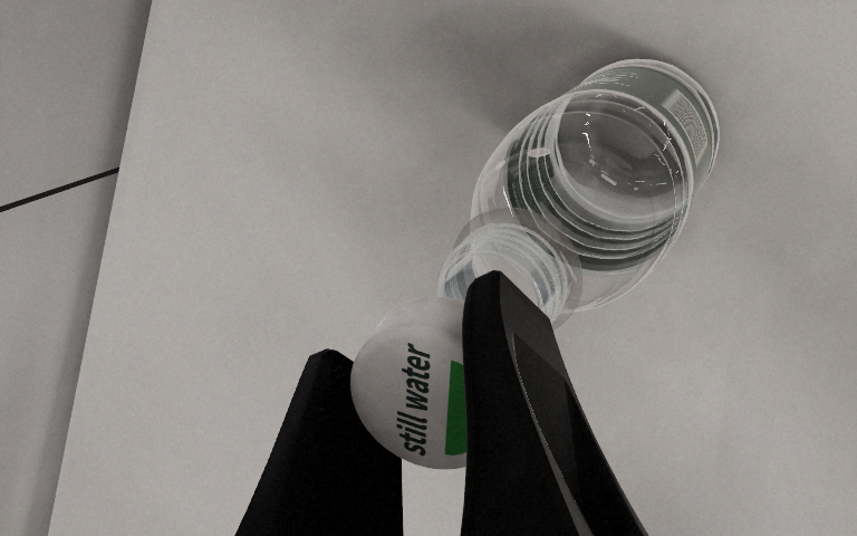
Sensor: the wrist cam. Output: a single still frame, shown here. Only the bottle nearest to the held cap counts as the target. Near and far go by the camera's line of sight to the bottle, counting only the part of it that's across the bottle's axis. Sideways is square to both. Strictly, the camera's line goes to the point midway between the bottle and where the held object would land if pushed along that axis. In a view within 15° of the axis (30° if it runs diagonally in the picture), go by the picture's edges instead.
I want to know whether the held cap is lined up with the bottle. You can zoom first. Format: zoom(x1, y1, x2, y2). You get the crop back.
zoom(270, 130, 580, 440)
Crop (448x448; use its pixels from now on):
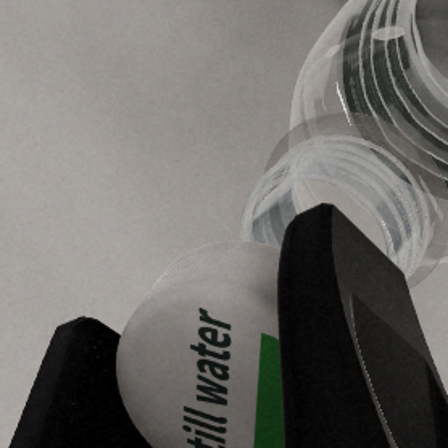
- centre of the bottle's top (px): [314, 250]
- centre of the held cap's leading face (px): [253, 345]
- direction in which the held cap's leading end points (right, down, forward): [0.32, -0.40, 0.86]
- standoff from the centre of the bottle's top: 22.3 mm
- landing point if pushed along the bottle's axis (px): [312, 277]
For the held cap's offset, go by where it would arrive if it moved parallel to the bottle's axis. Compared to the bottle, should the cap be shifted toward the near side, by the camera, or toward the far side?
Toward the near side, 4.0 mm.
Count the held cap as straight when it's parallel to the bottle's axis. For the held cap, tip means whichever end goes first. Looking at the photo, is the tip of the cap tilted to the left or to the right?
To the left.
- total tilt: 6 degrees
